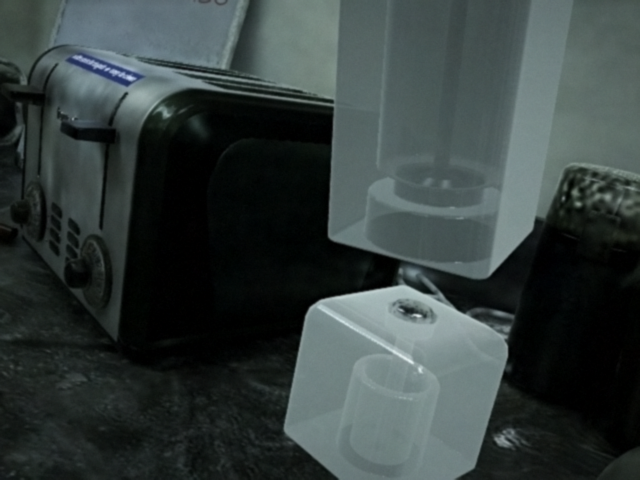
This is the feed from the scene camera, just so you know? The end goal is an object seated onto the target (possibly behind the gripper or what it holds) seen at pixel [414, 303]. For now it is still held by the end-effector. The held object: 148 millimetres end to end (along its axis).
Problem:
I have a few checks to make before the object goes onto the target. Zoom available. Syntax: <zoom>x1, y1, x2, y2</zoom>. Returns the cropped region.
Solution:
<zoom>310, 130, 590, 410</zoom>
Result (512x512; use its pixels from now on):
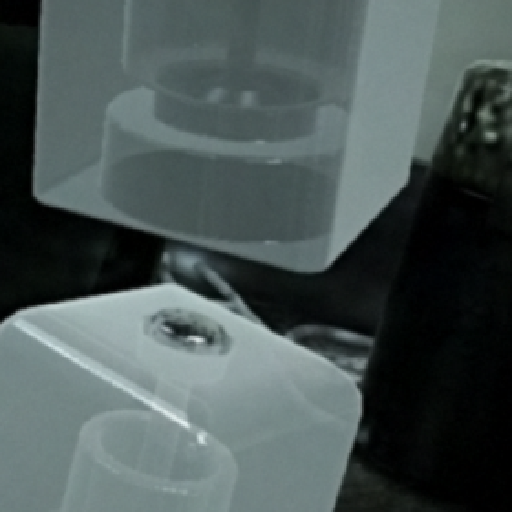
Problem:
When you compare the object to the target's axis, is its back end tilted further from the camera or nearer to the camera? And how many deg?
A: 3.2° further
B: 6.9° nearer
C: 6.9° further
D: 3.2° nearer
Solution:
B
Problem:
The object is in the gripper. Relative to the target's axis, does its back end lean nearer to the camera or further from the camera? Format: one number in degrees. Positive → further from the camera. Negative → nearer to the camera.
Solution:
-6.9
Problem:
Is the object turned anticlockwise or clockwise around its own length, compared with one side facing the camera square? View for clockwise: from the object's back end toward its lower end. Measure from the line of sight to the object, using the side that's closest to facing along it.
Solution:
Clockwise
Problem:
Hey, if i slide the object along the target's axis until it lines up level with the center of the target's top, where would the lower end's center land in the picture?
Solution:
(194, 319)
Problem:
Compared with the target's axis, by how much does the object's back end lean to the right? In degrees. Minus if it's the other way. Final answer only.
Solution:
-6.8
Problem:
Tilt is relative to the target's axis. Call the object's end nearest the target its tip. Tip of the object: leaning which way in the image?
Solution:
Right
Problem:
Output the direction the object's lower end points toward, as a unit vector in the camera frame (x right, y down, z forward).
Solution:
[-0.04, 0.93, 0.37]
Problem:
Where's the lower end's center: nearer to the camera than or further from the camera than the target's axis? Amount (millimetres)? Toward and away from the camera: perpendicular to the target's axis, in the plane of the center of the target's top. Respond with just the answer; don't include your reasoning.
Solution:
0.4 mm nearer
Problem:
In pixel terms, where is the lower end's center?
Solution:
(225, 191)
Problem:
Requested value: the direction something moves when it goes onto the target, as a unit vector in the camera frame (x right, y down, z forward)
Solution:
[-0.18, 0.94, 0.28]
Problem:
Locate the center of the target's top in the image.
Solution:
(191, 317)
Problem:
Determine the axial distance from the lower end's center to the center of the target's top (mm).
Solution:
22.4
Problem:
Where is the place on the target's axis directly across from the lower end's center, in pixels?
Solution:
(222, 190)
